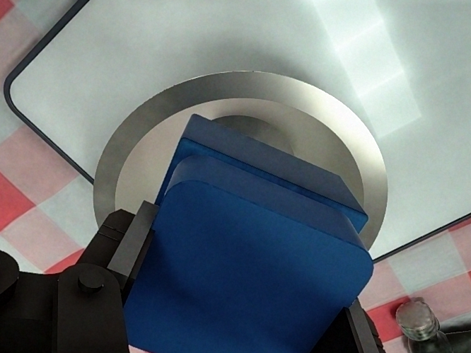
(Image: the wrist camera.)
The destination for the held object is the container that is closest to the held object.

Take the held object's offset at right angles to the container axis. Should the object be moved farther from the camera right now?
Yes
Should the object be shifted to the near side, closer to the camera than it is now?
No
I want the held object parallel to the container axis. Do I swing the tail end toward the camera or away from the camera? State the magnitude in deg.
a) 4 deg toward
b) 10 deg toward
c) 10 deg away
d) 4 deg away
c
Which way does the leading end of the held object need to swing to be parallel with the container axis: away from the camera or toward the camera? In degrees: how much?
toward, 10 deg
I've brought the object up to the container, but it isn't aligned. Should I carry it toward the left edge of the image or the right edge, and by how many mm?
The right edge, 0.9 mm
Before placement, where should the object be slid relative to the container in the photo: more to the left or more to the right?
It should be slid more to the right.
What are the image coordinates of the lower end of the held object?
(234, 212)
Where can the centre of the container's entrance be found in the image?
(237, 217)
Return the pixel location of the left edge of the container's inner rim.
(117, 222)
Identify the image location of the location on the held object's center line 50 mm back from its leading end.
(235, 283)
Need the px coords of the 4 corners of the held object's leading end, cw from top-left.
(192, 111), (342, 175), (269, 294), (139, 244)
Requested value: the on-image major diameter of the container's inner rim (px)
247 px
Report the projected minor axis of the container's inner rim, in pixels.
202 px
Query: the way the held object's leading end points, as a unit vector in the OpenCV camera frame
[0.07, -0.41, 0.91]
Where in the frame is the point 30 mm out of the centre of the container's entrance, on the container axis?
(239, 260)
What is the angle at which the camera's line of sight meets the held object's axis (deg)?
26 deg
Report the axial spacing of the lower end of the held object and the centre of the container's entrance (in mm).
16.1 mm
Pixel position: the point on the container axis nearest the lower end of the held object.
(238, 239)
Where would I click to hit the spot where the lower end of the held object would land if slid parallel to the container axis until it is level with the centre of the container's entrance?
(233, 191)
